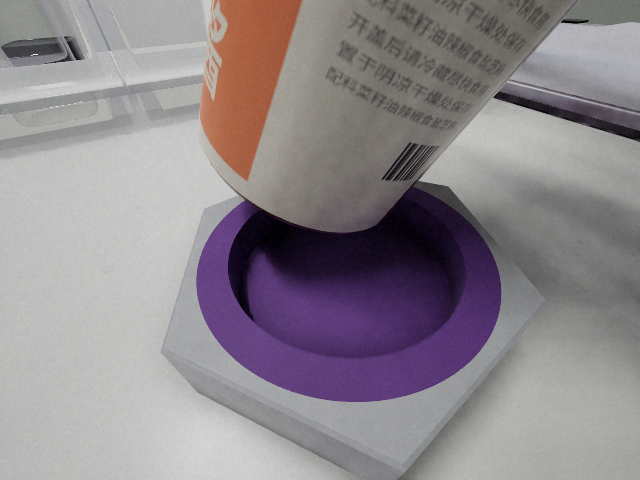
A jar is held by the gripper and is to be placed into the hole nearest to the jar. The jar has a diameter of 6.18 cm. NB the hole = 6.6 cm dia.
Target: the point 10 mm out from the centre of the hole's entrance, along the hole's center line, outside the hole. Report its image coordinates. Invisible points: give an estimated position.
(345, 218)

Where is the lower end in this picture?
(302, 162)

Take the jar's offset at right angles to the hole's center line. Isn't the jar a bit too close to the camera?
No

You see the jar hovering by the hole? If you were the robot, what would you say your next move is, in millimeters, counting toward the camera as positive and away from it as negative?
+23.0 mm

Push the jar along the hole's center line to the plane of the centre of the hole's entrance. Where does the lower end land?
(305, 200)

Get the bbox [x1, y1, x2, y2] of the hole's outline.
[228, 184, 465, 357]

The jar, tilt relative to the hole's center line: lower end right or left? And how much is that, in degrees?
25° left

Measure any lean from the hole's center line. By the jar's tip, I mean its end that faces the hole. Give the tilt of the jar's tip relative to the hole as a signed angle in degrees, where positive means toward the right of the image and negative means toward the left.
-25°

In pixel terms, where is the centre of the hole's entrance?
(343, 245)

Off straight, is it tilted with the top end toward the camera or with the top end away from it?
Top toward

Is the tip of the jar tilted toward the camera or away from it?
away

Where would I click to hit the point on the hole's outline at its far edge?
(337, 184)
